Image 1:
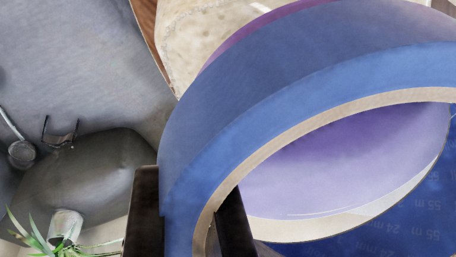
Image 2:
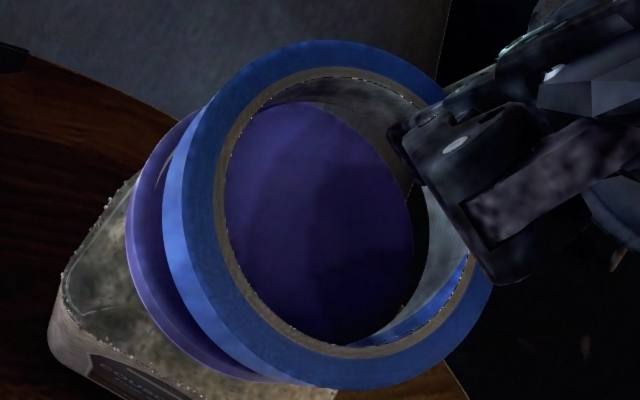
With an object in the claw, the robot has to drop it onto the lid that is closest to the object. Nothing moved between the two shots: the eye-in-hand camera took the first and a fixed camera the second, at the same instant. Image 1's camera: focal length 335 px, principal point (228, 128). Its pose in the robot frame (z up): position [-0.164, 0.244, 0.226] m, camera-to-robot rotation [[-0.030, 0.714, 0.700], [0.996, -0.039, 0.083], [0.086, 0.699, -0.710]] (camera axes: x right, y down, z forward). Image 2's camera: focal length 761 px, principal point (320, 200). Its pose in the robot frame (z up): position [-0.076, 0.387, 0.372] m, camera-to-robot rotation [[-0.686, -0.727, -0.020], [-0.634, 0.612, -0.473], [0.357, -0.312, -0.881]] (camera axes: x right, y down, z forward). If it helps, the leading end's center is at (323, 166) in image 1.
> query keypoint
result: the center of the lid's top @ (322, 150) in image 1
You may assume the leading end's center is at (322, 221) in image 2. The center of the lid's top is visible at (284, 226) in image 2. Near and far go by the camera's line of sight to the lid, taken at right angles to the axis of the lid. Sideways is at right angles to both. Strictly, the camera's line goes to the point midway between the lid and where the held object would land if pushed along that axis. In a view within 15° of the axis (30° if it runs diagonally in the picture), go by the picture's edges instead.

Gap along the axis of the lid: 12.0 mm
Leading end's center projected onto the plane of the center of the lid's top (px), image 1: (313, 137)
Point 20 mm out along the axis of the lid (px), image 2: (305, 207)
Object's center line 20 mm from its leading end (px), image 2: (350, 210)
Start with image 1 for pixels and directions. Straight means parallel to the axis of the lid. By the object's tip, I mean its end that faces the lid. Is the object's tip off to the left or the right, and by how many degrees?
The left, 6°
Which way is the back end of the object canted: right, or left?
It's canted right.
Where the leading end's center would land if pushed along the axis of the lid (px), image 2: (308, 232)
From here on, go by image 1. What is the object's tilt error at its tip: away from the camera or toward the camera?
The tip is off by 5° away from the camera.
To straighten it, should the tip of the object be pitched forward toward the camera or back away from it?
The tip should be pitched forward toward the camera.
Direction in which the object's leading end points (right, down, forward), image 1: [-0.15, -0.60, 0.78]
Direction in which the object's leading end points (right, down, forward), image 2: [-0.40, 0.18, 0.90]
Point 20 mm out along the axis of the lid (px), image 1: (341, 200)
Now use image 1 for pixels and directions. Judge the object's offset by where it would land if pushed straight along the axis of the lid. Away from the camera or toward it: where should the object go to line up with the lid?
Away from it
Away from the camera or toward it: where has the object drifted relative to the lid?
Toward it
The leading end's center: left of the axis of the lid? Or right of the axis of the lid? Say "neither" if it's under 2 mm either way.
neither
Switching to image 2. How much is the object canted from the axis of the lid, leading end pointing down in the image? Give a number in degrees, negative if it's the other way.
-7
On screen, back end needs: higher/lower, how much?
Higher, 7°
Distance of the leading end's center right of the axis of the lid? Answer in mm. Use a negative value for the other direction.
8.2
